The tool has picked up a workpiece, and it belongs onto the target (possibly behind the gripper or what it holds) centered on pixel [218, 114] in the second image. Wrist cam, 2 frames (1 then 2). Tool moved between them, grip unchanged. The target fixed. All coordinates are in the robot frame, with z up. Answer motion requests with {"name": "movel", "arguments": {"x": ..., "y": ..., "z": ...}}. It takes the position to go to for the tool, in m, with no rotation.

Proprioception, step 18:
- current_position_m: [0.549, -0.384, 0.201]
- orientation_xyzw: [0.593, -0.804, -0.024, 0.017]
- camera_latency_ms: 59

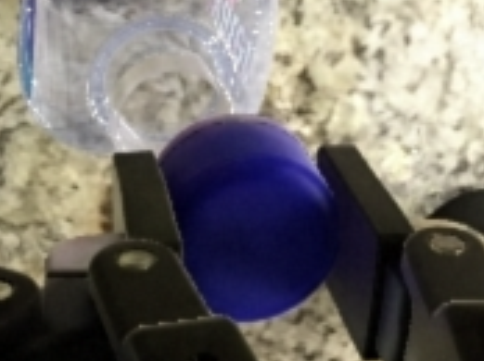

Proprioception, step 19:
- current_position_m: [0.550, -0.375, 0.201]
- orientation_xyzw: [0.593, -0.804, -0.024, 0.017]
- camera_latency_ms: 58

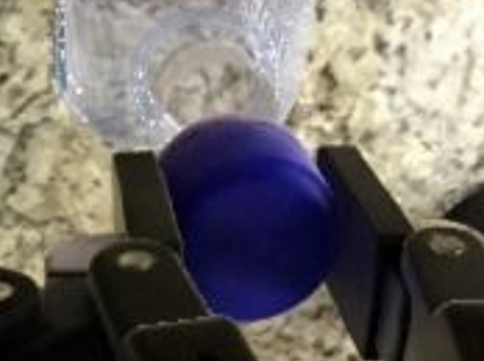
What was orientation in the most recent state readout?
[0.593, -0.804, -0.024, 0.017]
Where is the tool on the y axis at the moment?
-0.375 m
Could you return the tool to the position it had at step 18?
{"name": "movel", "arguments": {"x": 0.549, "y": -0.384, "z": 0.201}}
